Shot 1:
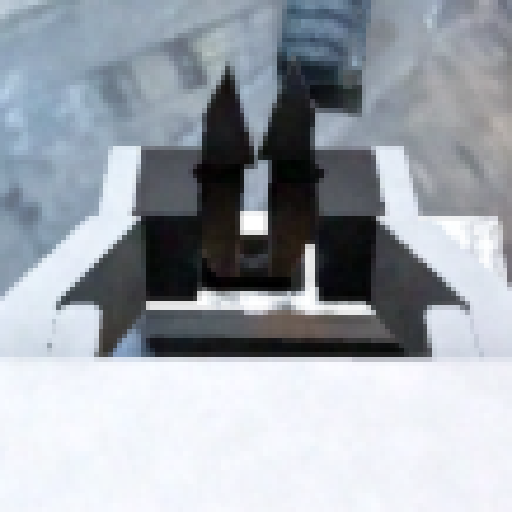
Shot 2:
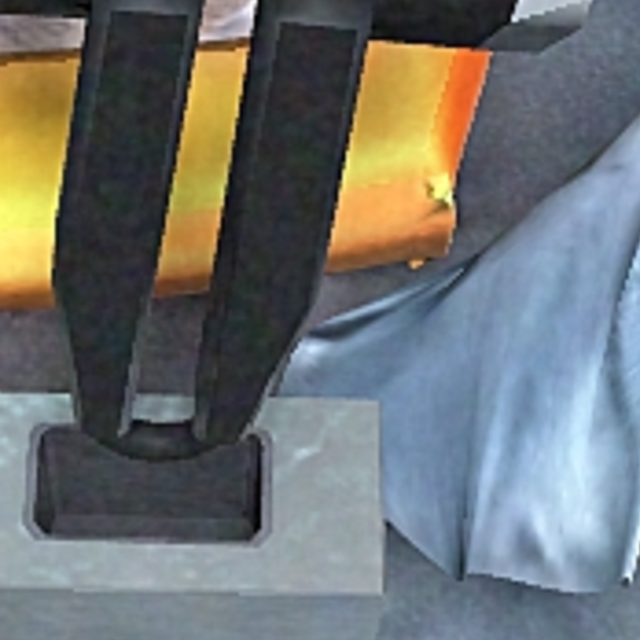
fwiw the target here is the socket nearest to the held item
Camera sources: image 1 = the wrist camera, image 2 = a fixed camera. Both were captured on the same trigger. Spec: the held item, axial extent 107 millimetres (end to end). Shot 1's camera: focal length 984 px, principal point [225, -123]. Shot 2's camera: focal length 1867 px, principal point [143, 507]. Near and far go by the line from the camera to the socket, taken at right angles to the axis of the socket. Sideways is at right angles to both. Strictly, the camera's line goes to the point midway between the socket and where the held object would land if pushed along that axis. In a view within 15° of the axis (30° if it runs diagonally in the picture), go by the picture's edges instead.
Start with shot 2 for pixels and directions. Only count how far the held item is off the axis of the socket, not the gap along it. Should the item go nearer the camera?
Yes
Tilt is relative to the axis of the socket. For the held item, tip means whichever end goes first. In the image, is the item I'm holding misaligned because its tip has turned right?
No
